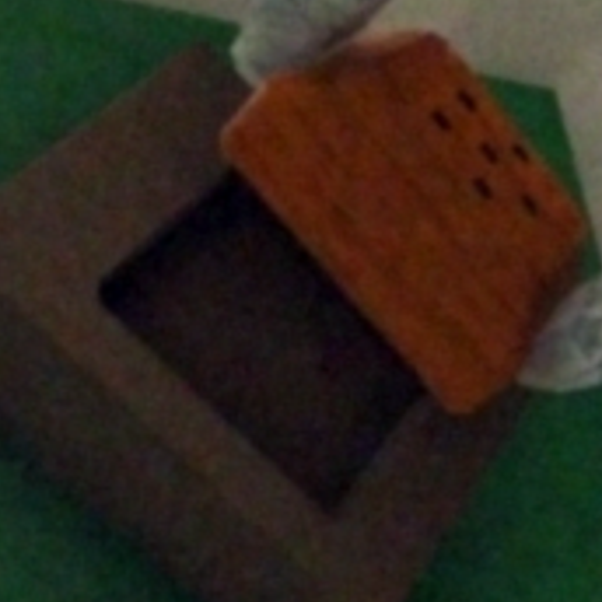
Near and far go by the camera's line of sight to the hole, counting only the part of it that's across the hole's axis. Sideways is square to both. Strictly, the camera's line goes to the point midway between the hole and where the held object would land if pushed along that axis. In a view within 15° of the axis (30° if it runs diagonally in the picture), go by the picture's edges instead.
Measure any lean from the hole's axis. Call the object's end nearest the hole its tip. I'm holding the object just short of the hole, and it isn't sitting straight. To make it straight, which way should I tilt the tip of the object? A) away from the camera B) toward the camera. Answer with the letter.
A
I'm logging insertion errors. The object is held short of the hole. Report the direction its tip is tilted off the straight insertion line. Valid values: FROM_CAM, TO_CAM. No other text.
TO_CAM
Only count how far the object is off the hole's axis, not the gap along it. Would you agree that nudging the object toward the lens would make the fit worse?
No
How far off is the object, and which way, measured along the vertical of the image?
1.3 mm toward the top
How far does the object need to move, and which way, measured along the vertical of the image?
1.3 mm toward the bottom
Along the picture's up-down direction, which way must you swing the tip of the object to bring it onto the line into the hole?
Upward
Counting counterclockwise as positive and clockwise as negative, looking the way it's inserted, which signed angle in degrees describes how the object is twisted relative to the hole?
-5°
